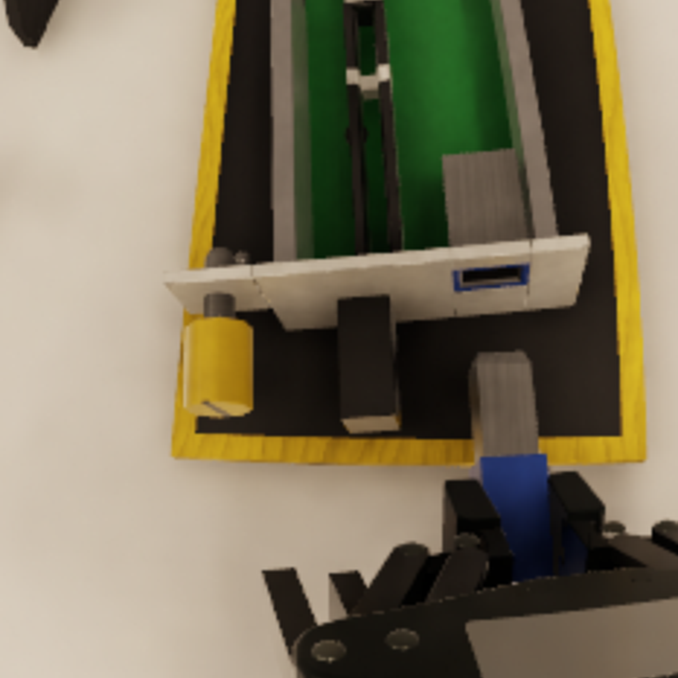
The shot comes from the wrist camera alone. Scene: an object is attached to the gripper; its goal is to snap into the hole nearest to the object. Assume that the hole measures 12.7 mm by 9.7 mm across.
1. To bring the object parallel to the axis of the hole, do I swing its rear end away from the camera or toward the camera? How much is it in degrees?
away, 2°

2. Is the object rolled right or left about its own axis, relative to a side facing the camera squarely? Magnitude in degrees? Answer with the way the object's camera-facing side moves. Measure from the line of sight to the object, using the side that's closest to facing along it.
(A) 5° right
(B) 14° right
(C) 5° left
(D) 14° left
B

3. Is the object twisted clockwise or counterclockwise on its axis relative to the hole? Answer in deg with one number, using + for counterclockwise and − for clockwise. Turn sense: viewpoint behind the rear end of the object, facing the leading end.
-12

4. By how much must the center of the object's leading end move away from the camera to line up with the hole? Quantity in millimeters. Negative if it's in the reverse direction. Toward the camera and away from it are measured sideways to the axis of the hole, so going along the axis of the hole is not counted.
-2

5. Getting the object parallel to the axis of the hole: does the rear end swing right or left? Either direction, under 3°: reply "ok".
ok

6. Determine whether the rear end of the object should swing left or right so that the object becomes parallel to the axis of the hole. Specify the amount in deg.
0°
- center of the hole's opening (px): (491, 278)
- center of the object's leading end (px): (497, 356)
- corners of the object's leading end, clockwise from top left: (476, 351), (526, 350), (517, 361), (469, 363)
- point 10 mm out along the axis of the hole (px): (495, 321)
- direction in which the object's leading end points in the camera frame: [-0.01, -0.87, 0.49]
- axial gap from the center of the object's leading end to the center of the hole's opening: 18 mm
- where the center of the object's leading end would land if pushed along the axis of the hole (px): (490, 281)
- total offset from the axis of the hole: 2 mm
